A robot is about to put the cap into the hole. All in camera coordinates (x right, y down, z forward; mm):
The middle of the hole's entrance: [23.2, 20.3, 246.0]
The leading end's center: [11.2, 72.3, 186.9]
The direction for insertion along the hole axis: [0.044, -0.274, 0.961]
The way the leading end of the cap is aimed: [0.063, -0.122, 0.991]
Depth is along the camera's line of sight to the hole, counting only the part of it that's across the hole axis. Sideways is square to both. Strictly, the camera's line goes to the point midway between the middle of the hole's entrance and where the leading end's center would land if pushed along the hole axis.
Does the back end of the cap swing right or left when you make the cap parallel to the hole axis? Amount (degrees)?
0.4° right

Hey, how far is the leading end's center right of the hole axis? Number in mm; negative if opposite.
-11.7

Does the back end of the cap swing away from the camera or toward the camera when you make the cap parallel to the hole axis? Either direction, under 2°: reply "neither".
Away

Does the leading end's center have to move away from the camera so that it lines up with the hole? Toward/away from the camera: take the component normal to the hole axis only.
No
